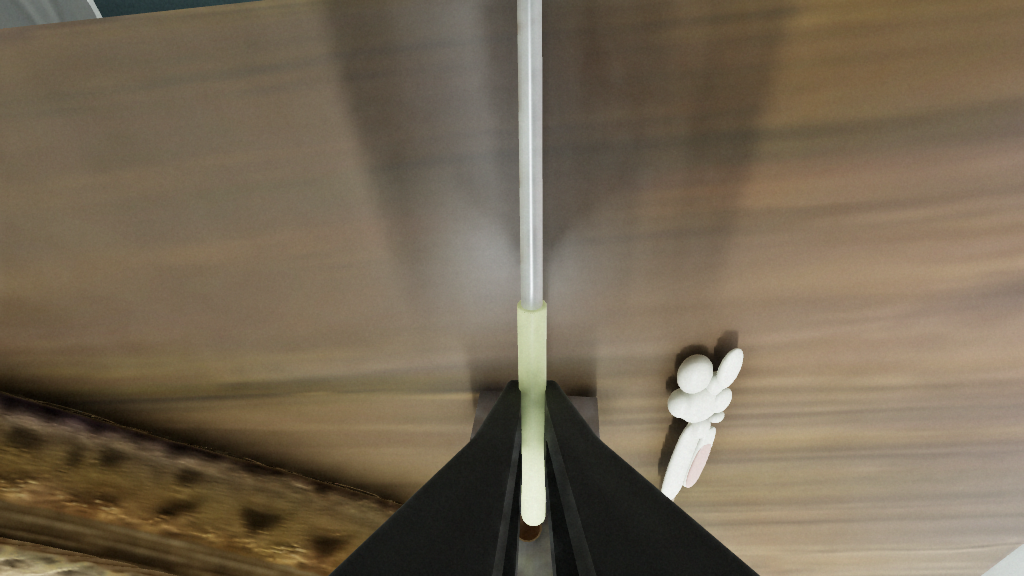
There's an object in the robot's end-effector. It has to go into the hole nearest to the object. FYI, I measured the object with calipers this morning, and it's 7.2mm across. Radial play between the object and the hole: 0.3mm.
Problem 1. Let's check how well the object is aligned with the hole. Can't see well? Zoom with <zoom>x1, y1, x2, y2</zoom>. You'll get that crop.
<zoom>480, 450, 590, 560</zoom>
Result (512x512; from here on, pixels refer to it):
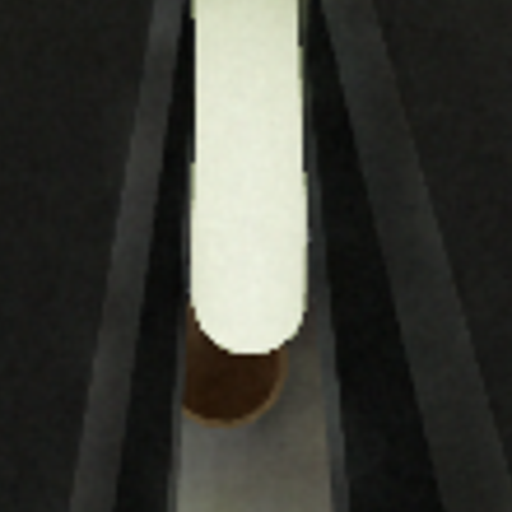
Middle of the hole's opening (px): [222, 359]
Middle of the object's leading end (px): [248, 316]
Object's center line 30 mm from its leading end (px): [246, 25]
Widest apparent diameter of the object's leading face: 103 px
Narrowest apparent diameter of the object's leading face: 97 px
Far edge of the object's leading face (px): [247, 267]
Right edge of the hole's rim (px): [281, 359]
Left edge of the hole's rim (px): [163, 359]
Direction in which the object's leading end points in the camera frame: [0.03, 0.84, 0.54]
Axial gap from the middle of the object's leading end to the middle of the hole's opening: 0.006 m
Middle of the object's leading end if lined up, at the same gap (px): [220, 312]
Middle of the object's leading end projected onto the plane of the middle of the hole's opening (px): [249, 362]
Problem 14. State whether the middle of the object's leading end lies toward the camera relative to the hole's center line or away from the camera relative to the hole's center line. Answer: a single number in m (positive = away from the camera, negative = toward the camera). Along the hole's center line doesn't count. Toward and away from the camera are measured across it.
0.000
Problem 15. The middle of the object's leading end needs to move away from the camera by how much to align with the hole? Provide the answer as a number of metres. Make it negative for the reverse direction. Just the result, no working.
0.000
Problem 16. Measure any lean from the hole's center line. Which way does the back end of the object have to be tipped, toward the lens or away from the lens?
Toward the lens
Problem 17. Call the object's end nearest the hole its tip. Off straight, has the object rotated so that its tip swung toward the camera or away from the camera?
Toward the camera
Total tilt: 4 degrees
